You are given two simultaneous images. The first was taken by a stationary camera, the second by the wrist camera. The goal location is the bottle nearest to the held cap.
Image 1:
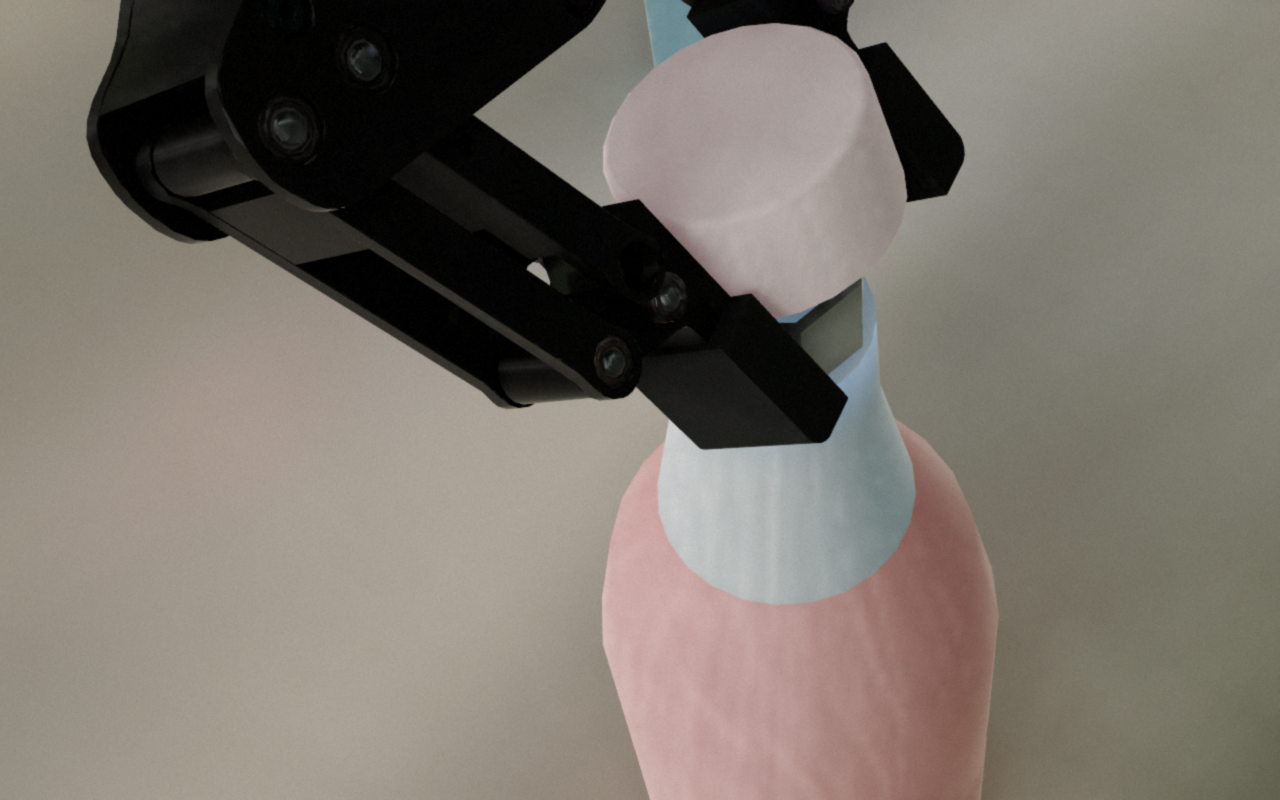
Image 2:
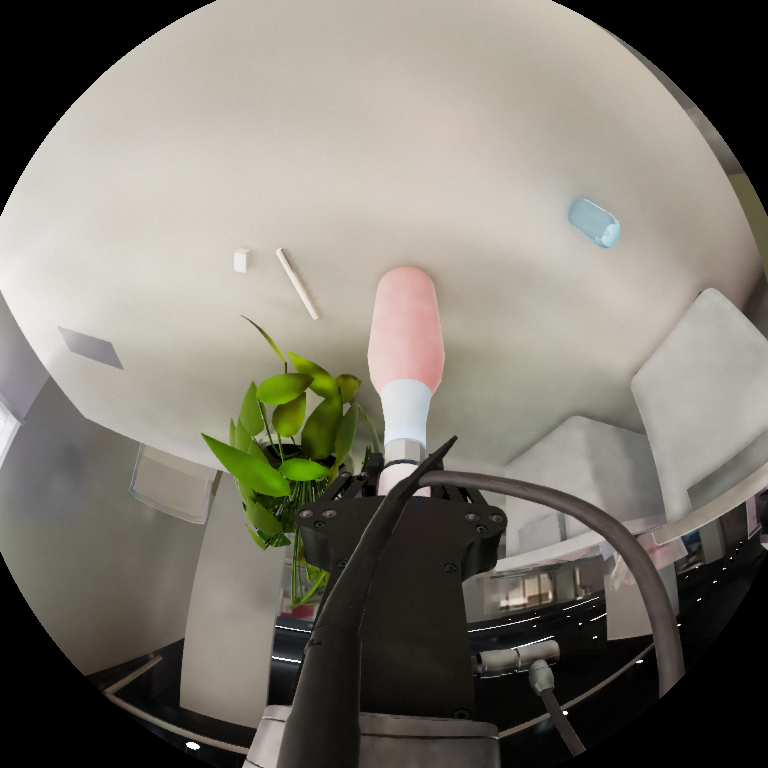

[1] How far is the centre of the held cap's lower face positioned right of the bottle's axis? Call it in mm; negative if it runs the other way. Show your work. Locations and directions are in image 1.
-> Leading end at (775, 216), bottle at (762, 250)
Gap along the axis ≈ 7.0 mm
Pushed straight on, it lands at (778, 254)
Its miss has a component of 16.3 px right
Scale that way ≈ 8.72 px/mm
Offset = 16.3 / 8.72 = 1.9 mm
Answer: 1.9
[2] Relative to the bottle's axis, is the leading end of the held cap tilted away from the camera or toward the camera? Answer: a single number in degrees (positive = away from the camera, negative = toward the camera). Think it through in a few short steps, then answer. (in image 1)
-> Leading end at (775, 216)
10 mm back along its center line: (749, 155)
If it were straight, that would be at (771, 159)
The difference has a component of 8.1 px away from the camera
At about 7.22 px/mm, that's 8.1 / 7.22 = 1.1 mm
Its rear end leans asin(1.1 / 10) = 6° that way, so its leading end points toward the camera
Answer: -6
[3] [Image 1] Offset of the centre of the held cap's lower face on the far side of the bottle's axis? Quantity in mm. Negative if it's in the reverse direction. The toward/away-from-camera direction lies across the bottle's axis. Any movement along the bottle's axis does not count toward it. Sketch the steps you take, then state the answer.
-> Image 1: leading end at (775, 216), bottle at (762, 250)
Image 2: leading end at (404, 479), bottle at (404, 467)
Let g be the gap along the axis, d the offset away from image 1's camera, and s the offset to the right in image 1
s ≈ 1.9 mm
In image 1 it looks 3.6 mm out along the axis: 0.6 g + 0.8 d - 0.01 s = 3.6
In image 2 it looks 7.2 mm out along the axis: 0.91 g - 0.2 d + 0.36 s = 7.2
Solving: g = 7.0 mm, d = -0.7 mm
Answer: -0.7
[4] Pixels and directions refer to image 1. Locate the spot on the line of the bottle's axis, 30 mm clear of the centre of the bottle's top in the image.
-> (746, 74)
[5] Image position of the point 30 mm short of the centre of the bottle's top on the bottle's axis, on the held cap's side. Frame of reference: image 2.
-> (403, 515)
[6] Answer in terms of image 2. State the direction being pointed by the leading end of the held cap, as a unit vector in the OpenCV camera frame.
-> [0.08, -0.56, 0.82]
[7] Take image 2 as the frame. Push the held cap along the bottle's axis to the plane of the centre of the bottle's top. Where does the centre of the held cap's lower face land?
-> (405, 468)
